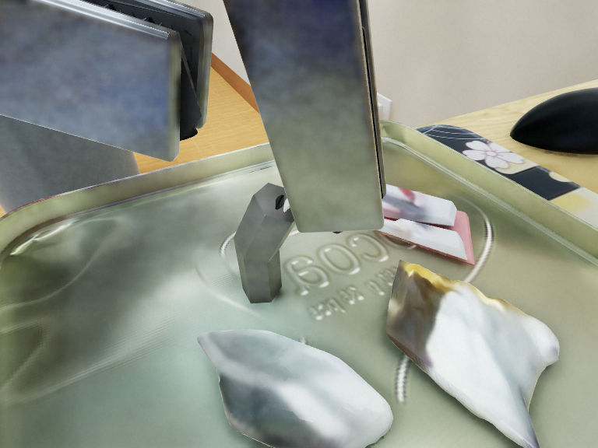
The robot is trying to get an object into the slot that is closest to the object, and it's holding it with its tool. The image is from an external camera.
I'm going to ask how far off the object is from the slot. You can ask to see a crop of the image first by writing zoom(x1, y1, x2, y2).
zoom(250, 170, 350, 270)
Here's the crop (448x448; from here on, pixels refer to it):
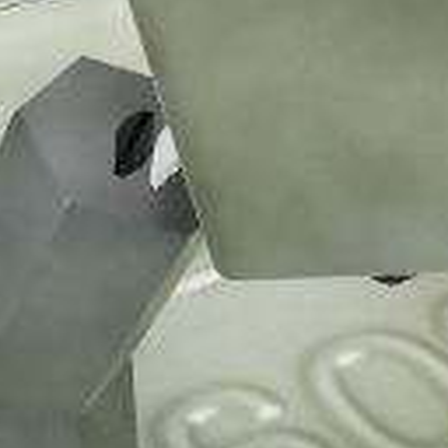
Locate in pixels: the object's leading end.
[159, 160]
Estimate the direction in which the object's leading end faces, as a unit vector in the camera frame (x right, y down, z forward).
[-0.51, 0.47, 0.72]
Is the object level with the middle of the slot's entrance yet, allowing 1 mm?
Yes
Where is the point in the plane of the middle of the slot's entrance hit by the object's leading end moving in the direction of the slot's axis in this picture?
[156, 166]
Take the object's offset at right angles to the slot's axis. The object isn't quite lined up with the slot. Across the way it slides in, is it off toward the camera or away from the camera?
toward
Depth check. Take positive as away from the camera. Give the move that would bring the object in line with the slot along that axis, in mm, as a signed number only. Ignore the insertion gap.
+1
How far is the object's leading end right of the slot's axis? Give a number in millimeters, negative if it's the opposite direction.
2
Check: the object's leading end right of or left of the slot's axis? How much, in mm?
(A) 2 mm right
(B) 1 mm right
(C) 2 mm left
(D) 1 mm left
A
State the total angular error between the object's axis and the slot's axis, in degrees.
10.5
